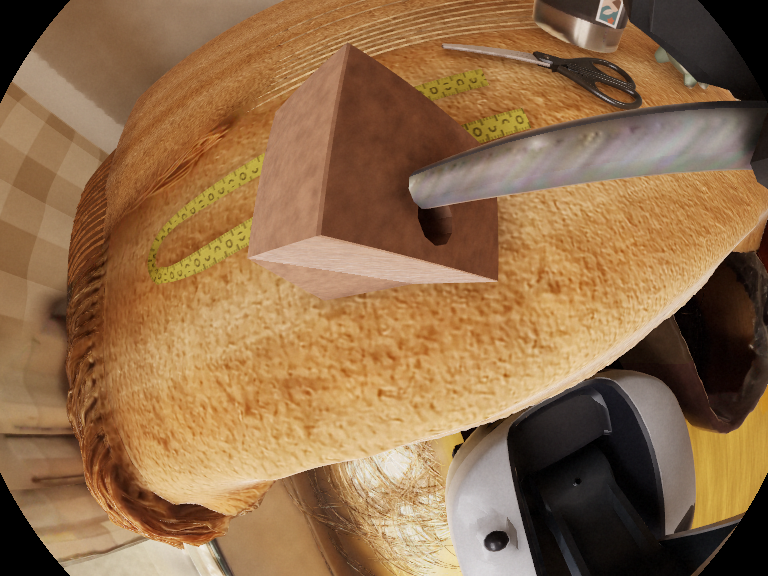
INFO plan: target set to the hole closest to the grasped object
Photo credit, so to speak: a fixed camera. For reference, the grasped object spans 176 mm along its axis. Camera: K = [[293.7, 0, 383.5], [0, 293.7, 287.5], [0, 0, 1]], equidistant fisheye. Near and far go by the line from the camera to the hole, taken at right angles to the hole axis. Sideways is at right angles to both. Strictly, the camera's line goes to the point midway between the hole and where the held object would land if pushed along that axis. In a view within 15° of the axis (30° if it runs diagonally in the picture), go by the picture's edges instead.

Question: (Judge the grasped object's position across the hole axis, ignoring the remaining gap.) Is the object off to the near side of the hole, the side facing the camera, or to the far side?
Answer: near
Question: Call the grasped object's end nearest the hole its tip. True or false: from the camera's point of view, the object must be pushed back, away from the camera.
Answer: True
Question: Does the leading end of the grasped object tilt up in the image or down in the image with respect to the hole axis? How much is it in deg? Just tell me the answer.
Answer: down, 1°
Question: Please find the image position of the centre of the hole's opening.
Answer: (436, 217)
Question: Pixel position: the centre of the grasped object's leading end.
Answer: (421, 189)
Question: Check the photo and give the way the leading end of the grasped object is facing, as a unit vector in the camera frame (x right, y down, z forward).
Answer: [-0.69, 0.02, 0.72]
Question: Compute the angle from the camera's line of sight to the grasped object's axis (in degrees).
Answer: 55°
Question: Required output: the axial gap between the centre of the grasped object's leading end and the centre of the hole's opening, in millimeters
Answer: 4.2 mm
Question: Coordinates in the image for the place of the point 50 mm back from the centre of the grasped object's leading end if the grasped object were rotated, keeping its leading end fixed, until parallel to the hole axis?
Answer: (641, 145)
